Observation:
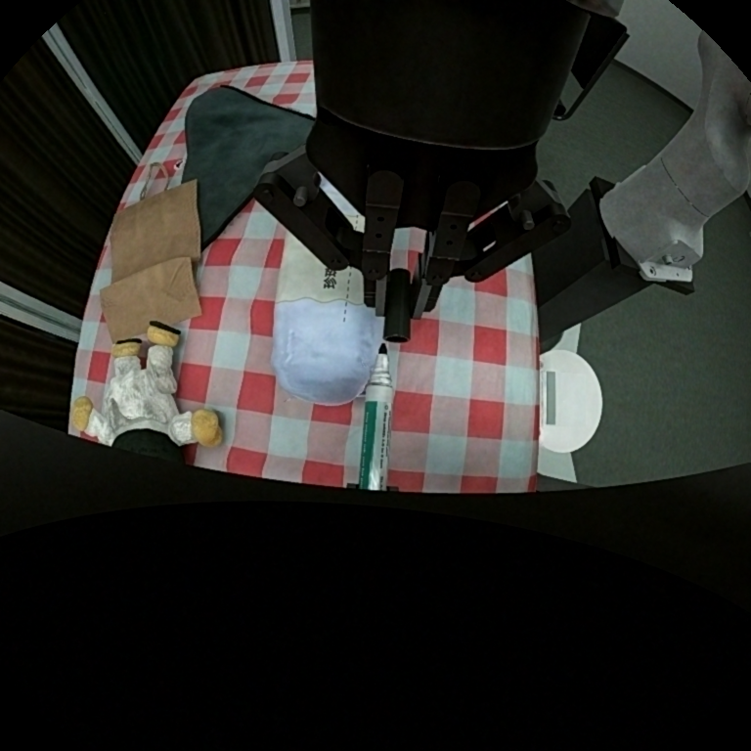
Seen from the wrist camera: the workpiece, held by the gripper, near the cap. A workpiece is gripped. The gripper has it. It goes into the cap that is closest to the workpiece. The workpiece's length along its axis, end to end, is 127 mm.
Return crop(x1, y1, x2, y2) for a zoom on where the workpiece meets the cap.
crop(330, 300, 430, 400)
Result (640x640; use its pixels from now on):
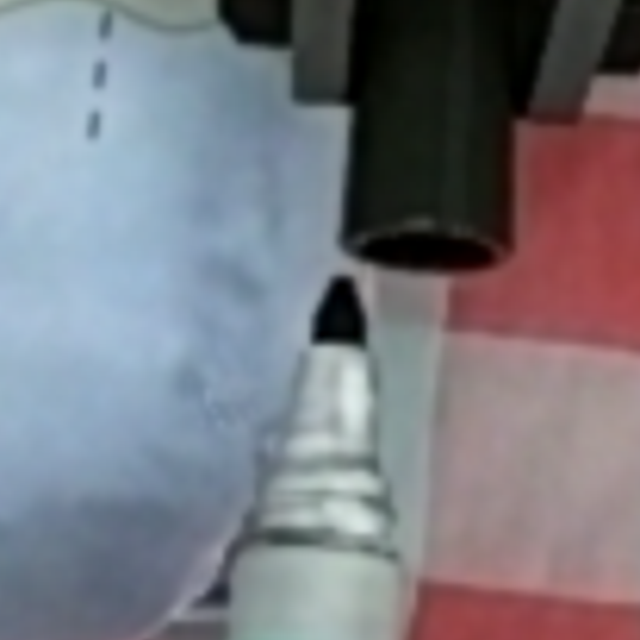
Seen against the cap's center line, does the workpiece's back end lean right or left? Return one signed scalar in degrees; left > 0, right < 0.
1
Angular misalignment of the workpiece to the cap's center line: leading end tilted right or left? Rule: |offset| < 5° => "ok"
ok
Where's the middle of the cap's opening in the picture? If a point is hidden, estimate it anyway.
(426, 252)
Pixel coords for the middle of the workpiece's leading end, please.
(343, 275)
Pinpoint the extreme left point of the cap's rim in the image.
(356, 248)
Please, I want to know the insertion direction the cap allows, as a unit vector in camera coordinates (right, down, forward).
[0.07, -0.99, 0.15]
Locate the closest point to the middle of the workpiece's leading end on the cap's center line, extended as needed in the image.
(425, 275)
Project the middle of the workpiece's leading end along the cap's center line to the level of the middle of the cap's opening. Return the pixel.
(344, 253)
